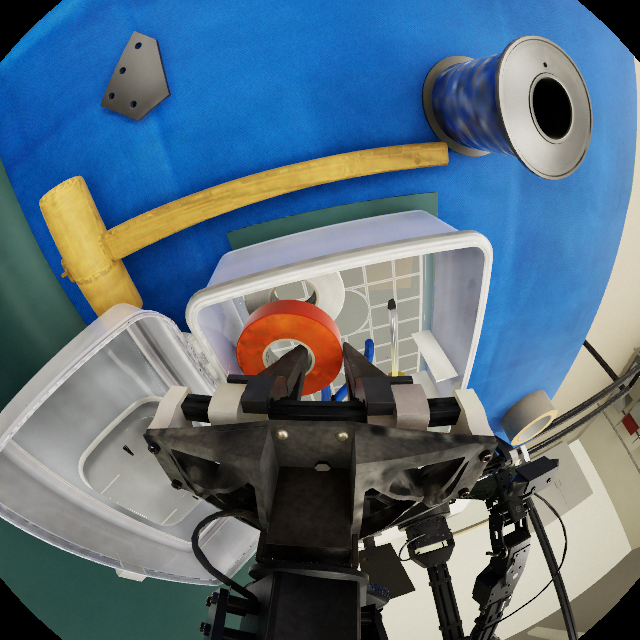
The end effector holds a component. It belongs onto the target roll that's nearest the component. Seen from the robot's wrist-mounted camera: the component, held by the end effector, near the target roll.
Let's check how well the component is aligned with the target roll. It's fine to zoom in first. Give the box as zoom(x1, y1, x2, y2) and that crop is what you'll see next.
zoom(160, 220, 360, 420)
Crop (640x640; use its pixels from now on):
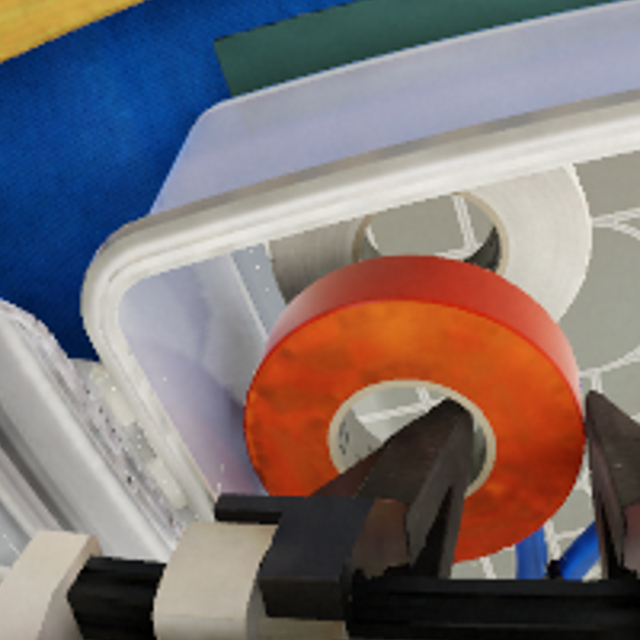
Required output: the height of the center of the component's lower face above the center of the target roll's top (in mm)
17.7
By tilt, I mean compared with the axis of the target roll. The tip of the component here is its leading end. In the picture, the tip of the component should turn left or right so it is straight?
left
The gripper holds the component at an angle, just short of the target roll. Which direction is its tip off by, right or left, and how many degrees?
Right, 6 degrees
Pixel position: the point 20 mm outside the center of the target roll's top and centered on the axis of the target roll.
[434, 306]
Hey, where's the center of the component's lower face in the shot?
[418, 396]
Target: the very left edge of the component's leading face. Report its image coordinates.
[262, 395]
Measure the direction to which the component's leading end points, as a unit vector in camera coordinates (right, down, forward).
[0.00, -0.52, 0.85]
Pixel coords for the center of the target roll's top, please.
[431, 254]
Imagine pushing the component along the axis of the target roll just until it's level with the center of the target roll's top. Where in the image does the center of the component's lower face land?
[416, 348]
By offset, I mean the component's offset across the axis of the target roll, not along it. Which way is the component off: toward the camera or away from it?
Away from the camera, 26.8 mm.
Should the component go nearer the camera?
Yes
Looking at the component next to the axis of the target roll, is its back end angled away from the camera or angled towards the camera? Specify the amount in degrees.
5° towards
